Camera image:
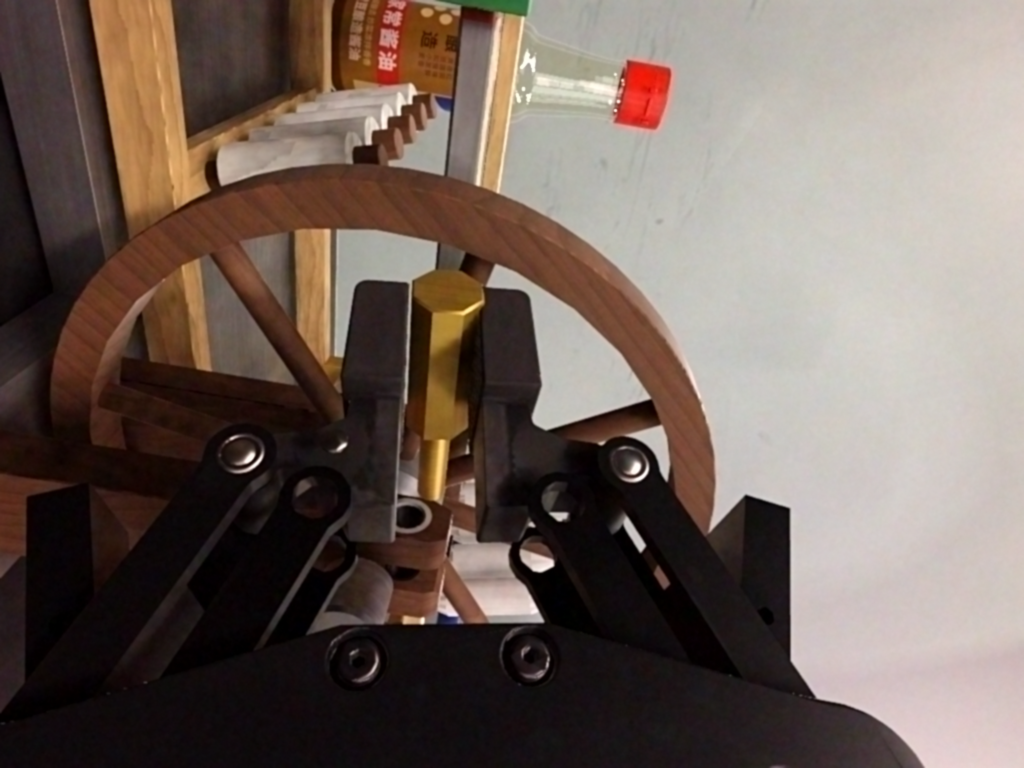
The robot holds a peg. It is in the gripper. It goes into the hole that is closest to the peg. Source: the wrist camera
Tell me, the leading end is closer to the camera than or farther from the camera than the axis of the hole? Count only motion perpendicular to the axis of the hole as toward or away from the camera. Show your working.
Leading end at [430, 492], hole at [407, 515]
Gap along the axis ≈ 4.4 mm
Pushed straight in, it lands at [429, 509]
Its miss has a component of 6.7 px farther from the camera
Scale that way ≈ 3.8 px/mm
Offset = 6.7 / 3.8 = 1.8 mm
So: farther

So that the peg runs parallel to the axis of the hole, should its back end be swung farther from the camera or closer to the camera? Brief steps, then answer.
Leading end at [430, 492]
30 mm back along its center line: [440, 374]
If it were straight, that would be at [441, 353]
The difference has a component of 17.9 px closer to the camera
At about 3.32 px/mm, that's 17.9 / 3.32 = 5.4 mm
Its back end leans asin(5.4 / 30) = 10° that way, so its leading end points farther from the camera
So: farther

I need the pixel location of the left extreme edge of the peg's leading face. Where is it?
[416, 491]
